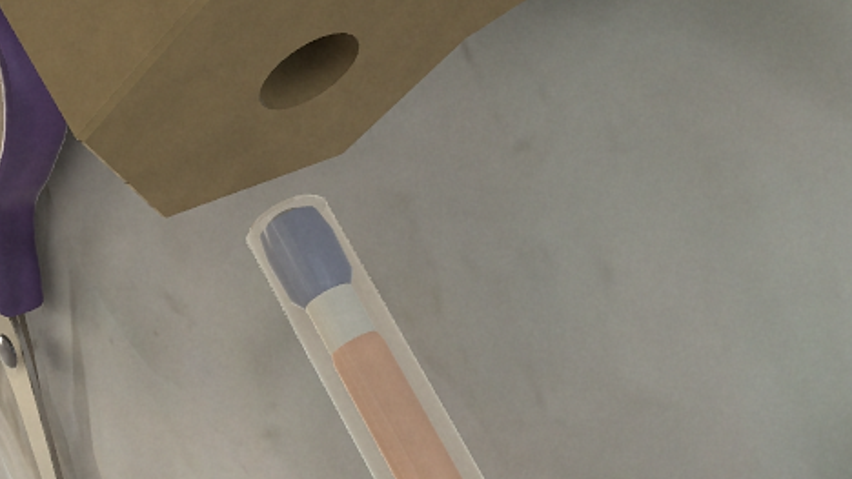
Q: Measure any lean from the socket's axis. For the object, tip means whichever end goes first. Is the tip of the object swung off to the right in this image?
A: Yes.
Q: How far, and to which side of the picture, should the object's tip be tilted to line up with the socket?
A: 2.7° to the left
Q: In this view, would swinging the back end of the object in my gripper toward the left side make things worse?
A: Yes
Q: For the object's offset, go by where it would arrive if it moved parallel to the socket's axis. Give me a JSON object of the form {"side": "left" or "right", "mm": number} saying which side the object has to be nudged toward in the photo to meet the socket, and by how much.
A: {"side": "right", "mm": 8.6}
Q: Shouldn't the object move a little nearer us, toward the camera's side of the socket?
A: Yes
